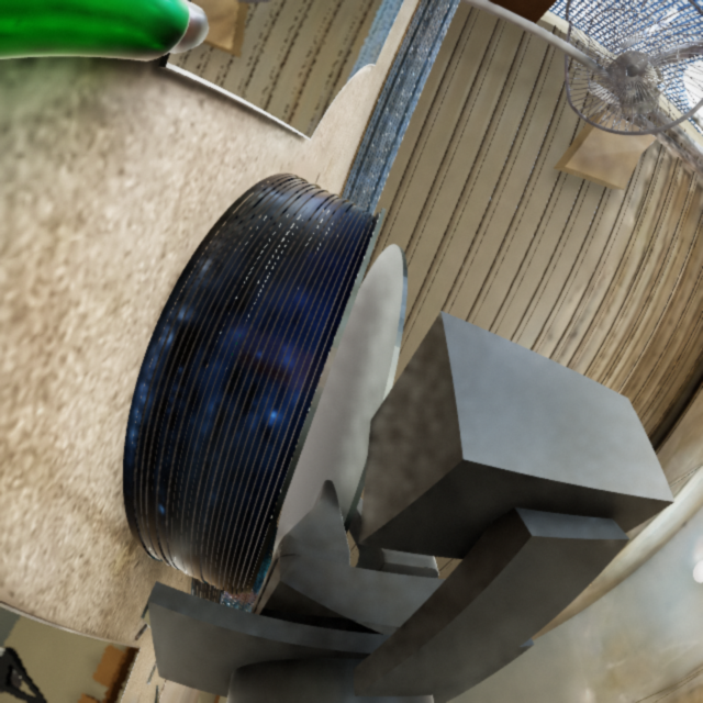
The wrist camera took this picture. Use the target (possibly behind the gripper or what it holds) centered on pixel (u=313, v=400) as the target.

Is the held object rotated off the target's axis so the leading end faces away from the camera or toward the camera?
Toward
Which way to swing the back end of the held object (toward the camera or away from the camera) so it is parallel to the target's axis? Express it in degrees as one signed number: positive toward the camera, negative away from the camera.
+3.8
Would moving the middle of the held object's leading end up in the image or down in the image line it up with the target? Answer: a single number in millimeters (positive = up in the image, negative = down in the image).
+23.8
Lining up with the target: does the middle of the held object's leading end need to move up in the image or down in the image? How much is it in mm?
Up, 23.8 mm
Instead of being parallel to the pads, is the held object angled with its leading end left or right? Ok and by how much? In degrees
Hard to tell from this view: somewhere between 98.0° left and 19.0° left. I'd look again from closer, or from another side.
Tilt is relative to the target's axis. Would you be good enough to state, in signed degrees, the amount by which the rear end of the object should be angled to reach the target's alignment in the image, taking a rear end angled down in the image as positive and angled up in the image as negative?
+1.5°
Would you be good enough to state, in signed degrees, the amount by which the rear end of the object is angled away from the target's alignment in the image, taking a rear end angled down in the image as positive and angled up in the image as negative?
-1.5°
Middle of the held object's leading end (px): (319, 433)
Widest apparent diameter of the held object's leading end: 404 px
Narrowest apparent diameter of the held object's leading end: 67 px
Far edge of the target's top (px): (310, 404)
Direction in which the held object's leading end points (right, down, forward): [-0.93, -0.33, -0.14]
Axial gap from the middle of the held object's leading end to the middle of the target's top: 12.7 mm
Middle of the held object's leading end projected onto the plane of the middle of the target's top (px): (304, 427)
